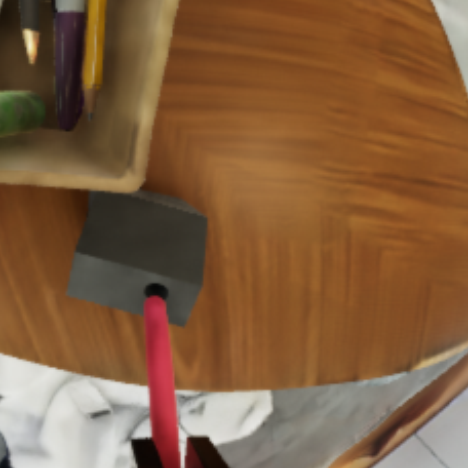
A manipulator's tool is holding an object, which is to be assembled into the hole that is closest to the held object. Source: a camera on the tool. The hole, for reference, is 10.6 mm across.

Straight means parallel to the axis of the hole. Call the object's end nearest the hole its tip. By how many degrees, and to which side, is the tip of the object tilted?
11° to the left
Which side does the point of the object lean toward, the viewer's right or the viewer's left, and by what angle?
The viewer's left, 11°
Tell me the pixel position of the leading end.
(154, 301)
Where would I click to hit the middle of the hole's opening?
(156, 292)
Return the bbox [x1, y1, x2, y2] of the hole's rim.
[144, 283, 168, 301]
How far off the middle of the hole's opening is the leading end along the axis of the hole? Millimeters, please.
9.1 mm
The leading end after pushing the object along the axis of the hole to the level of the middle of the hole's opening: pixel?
(156, 286)
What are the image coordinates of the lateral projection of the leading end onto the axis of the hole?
(153, 306)
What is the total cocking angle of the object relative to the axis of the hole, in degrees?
11 deg
